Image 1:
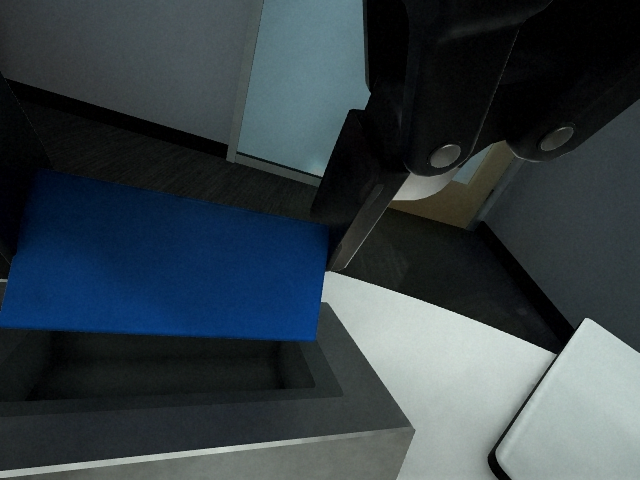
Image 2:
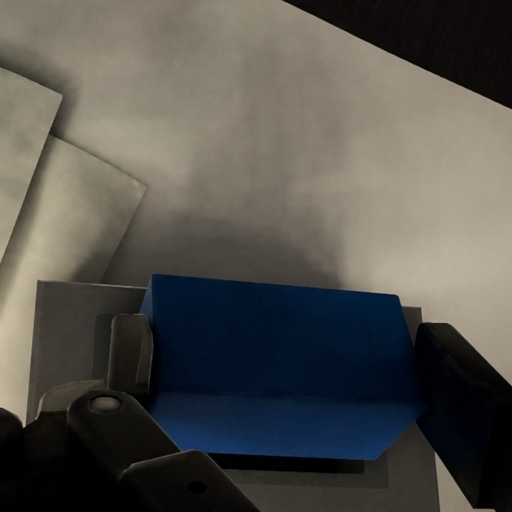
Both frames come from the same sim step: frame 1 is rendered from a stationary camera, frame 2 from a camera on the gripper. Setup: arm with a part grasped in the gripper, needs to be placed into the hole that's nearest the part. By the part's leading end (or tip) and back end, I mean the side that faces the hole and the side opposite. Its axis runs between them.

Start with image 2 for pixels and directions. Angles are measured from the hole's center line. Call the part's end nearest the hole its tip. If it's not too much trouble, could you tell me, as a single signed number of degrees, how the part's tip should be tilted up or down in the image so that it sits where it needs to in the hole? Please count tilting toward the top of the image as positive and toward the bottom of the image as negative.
+18°

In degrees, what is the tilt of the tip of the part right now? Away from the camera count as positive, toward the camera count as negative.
-10°

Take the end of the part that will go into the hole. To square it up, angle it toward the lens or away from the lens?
Away from the lens
